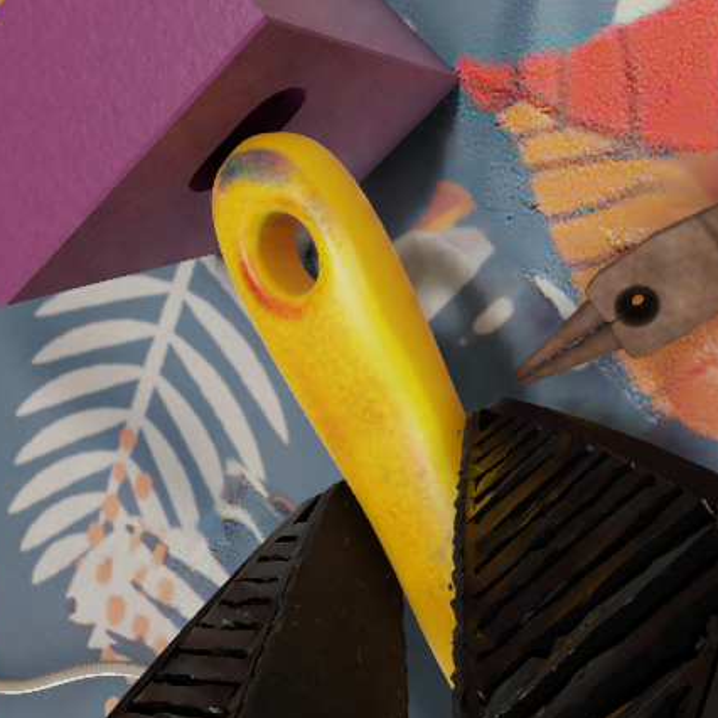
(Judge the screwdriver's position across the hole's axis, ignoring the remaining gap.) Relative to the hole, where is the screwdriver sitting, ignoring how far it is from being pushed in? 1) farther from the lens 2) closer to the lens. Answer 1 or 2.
2
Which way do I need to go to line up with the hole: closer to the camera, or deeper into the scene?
Deeper into the scene.
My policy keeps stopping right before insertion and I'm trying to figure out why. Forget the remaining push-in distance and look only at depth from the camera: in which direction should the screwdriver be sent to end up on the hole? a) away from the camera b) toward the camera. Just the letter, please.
a
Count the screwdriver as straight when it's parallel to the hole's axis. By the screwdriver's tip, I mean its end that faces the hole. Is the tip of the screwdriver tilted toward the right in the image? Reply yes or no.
yes
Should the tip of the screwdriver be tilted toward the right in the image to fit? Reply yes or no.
no
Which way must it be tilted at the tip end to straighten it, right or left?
left
